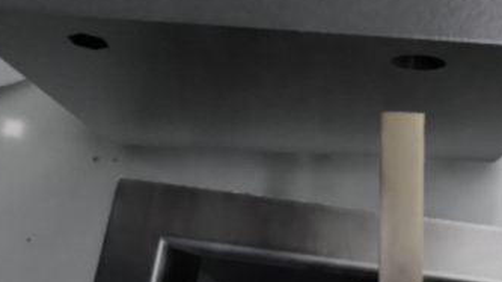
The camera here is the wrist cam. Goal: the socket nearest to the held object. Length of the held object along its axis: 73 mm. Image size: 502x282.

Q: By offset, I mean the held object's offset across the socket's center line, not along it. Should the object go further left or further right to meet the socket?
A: right
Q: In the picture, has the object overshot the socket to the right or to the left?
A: It has overshot to the left.
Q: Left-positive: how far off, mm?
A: 3 mm
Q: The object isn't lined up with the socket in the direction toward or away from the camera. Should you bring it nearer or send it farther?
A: Nearer
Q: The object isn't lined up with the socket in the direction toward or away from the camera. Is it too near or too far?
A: Too far
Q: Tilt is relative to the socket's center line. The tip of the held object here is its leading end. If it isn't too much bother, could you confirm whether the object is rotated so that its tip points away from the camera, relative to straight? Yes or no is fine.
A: No
